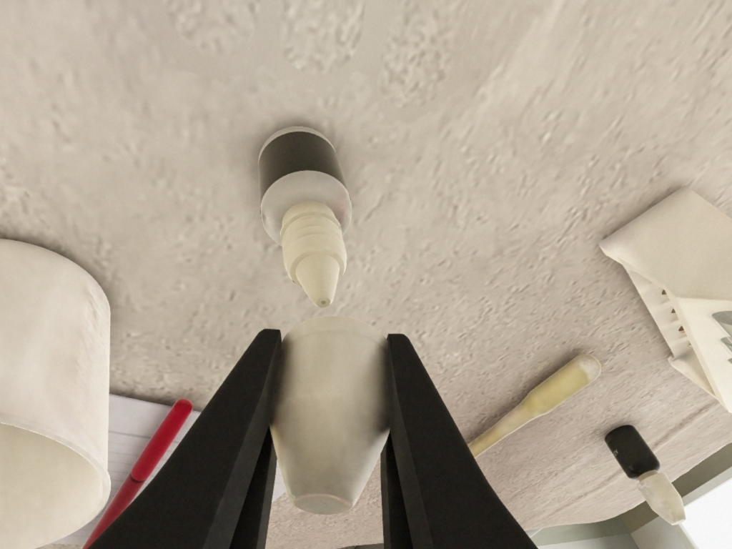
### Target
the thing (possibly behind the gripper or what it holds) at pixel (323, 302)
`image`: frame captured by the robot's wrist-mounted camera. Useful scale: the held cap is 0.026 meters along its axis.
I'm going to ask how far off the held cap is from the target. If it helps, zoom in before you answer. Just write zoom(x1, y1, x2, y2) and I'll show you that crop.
zoom(210, 239, 520, 549)
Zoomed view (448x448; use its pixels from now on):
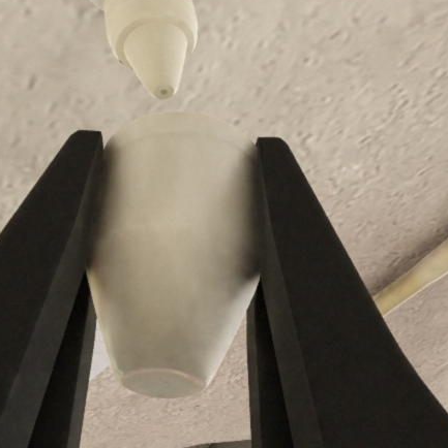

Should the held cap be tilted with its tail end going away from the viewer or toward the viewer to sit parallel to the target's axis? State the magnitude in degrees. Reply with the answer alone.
2° away

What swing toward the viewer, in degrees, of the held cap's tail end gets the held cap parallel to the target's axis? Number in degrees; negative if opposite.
-2

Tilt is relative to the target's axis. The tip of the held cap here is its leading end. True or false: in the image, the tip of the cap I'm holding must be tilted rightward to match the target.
False

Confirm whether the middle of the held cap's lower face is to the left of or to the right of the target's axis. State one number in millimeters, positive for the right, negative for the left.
0.3
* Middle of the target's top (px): [164, 91]
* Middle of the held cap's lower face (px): [183, 164]
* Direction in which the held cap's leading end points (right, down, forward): [0.03, -0.67, 0.74]
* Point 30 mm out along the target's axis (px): [210, 296]
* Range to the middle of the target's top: 9.1 cm

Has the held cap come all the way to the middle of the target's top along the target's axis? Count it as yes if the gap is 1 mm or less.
No
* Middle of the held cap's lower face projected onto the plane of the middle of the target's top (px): [166, 92]
